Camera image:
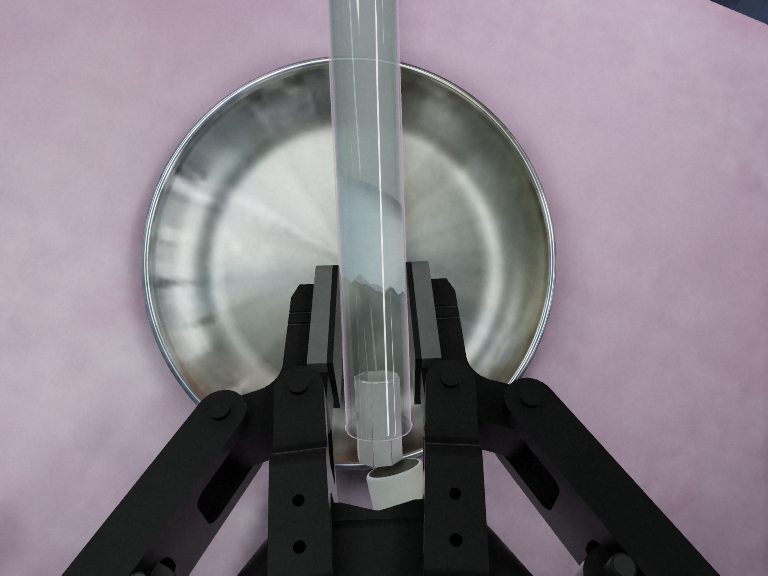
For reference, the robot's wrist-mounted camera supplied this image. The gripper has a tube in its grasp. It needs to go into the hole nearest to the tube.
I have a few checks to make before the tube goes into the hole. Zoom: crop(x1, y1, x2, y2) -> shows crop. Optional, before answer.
crop(280, 340, 480, 540)
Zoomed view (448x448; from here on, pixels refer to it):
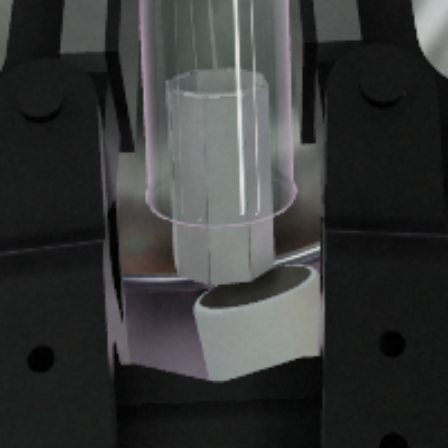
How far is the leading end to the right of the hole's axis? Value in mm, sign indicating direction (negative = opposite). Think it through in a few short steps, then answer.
Leading end at (223, 262), hole at (255, 286)
Gap along the axis ≈ 3.8 mm
Pushed straight in, it lands at (230, 288)
Its miss has a component of 24.3 px left
Scale that way ≈ 7.2 px/mm
Offset = 24.3 / 7.2 = 3.4 mm
=> -3.4
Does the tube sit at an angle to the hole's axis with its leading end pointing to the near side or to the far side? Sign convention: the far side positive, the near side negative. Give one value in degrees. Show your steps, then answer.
If it were straight, the tube would be seen about 77° from end-on
It's seen about 66° from end-on
Its tail end leans 77 - 66 = 11° to the near side, so its leading end points to the far side
=> 11
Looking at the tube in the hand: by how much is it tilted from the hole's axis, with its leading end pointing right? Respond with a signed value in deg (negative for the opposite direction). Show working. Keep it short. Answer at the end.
Leading end at (223, 262)
30 mm back along its center line: (215, 54)
If it were straight, that would be at (168, 54)
The difference has a component of 45.1 px right
At about 7.19 px/mm, that's 45.1 / 7.19 = 6.3 mm
Its tail end leans asin(6.3 / 30) = 12° that way, so its leading end points left
=> -12
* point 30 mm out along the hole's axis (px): (199, 75)
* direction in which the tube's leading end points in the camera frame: [0.04, 0.99, 0.14]
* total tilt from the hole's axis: 17°
